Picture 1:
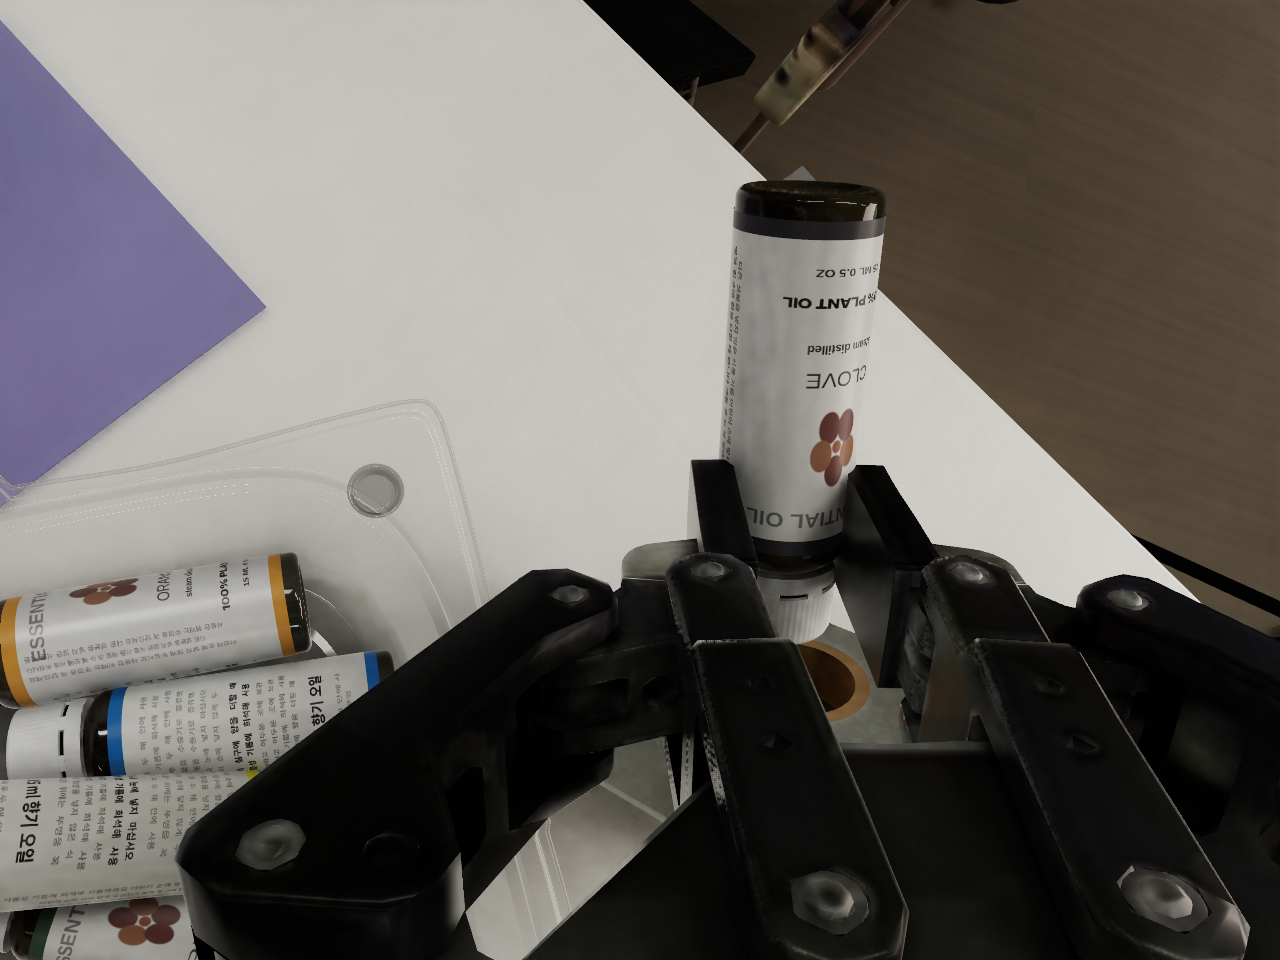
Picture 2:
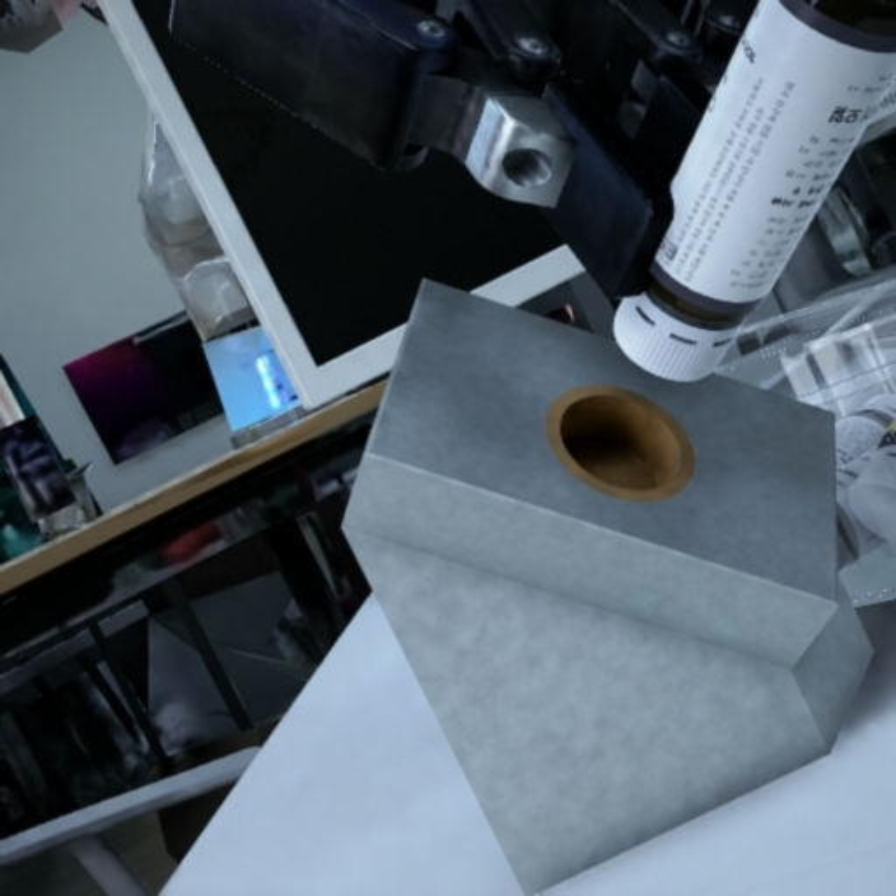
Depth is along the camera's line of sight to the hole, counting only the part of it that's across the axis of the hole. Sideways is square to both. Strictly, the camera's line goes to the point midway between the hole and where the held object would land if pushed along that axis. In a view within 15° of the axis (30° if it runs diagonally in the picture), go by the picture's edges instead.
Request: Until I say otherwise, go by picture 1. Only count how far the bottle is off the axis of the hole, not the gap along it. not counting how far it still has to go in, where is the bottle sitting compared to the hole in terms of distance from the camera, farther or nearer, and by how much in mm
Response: nearer, 8 mm

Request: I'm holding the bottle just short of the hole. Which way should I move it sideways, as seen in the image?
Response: Right.
